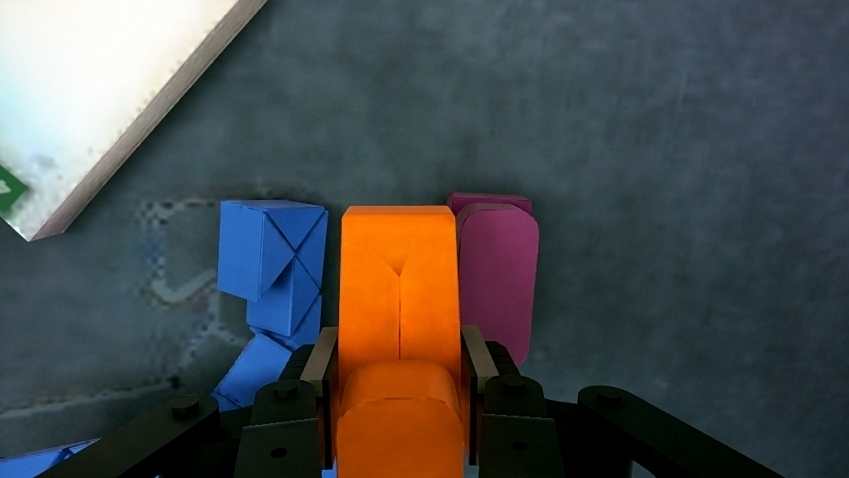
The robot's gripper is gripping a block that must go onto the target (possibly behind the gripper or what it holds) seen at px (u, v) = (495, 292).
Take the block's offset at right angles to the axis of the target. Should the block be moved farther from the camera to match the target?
Yes

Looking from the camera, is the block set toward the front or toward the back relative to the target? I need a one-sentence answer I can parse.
It is set toward the front.

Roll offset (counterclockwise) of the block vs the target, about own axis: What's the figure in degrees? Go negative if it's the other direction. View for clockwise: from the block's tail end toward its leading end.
3.1

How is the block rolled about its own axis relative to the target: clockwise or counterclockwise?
counterclockwise

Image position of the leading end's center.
[400, 305]

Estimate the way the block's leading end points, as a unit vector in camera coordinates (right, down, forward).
[-0.04, -0.19, 0.98]

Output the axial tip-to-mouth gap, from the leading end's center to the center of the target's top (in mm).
20.3 mm

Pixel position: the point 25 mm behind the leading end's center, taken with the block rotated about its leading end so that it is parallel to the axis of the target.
[400, 333]

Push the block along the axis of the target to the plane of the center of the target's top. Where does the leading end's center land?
[399, 287]
